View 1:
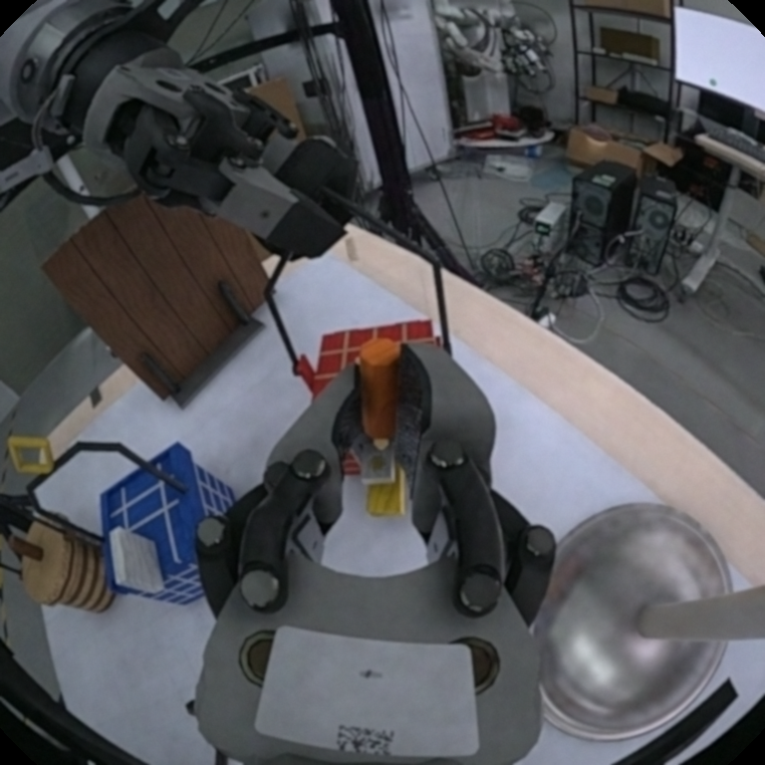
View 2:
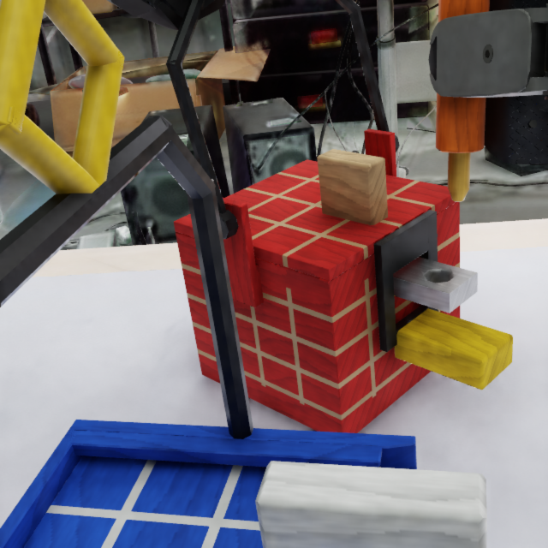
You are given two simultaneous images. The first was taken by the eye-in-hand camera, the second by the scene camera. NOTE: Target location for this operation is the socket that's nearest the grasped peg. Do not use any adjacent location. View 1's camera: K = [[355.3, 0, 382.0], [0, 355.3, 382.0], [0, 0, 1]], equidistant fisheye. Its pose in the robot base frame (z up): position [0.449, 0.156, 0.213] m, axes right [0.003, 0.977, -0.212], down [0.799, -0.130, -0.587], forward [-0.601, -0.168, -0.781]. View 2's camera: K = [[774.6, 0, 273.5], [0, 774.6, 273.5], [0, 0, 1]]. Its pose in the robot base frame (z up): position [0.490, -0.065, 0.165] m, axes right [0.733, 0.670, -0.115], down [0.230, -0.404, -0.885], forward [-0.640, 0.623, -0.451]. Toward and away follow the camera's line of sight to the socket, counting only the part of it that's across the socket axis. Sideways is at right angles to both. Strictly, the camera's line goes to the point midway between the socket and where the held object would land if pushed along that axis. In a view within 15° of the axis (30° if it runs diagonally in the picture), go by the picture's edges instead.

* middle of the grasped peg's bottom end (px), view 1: x=381, y=446
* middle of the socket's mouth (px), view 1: x=376, y=462
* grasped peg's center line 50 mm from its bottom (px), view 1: x=380, y=369
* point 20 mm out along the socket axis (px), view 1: x=366, y=445
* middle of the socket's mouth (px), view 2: x=438, y=275
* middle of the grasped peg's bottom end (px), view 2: x=458, y=201
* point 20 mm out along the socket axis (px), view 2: x=437, y=216
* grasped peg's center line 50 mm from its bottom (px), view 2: x=463, y=26
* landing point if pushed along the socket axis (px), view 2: x=458, y=267
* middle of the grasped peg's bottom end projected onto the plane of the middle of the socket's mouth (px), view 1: x=390, y=465

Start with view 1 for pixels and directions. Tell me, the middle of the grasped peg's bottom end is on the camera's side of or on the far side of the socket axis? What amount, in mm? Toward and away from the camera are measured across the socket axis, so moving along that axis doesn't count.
camera's side, 5.5 mm

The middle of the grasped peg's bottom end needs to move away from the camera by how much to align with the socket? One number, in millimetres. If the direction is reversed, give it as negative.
5.5

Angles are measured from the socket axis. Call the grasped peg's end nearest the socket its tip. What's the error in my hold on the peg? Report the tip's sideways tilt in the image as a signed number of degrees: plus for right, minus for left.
-13°
